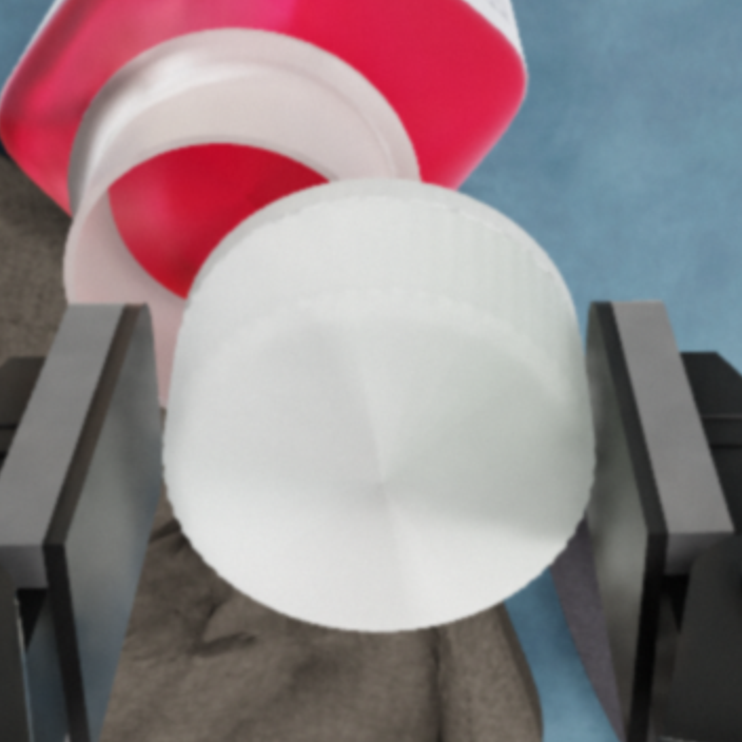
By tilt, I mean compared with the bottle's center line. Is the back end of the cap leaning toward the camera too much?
No

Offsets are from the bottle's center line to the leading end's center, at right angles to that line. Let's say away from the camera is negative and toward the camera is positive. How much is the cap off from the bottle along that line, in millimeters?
-1.6 mm

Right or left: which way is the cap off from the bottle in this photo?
It's off to the right.
